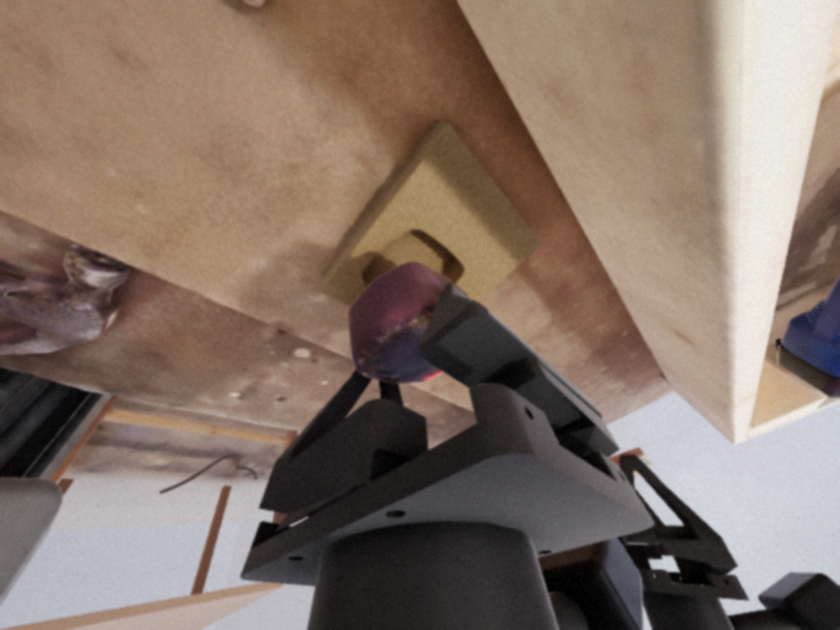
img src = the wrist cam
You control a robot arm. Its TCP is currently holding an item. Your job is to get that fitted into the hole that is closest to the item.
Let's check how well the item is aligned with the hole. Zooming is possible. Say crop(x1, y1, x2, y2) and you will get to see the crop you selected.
crop(260, 160, 510, 410)
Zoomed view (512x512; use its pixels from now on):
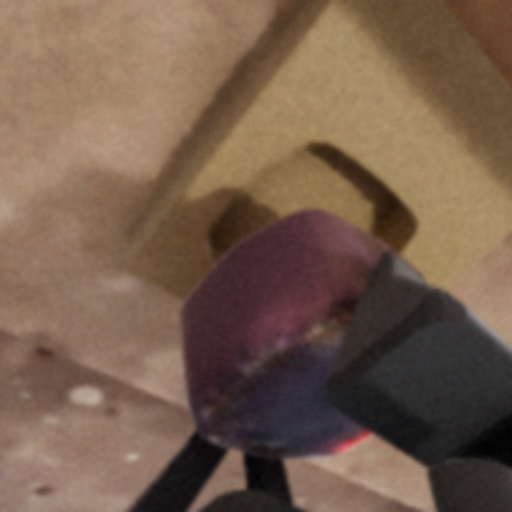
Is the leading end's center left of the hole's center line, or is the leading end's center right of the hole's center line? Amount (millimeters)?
9.3 mm left
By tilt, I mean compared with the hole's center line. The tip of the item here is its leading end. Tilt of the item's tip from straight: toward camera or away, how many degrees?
Toward, 8°
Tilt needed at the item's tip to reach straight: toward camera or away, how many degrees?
Away, 8°
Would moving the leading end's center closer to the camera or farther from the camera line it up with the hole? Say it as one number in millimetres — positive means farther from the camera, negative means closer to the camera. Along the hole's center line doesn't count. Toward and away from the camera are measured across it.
3.5
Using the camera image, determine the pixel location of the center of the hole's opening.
[315, 243]
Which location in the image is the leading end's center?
[304, 300]
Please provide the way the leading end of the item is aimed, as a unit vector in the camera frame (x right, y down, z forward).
[-0.26, -0.73, 0.63]
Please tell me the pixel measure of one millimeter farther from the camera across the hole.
2.4
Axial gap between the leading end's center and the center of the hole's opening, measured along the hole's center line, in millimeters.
31.1 mm
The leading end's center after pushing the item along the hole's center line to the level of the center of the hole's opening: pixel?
[287, 243]
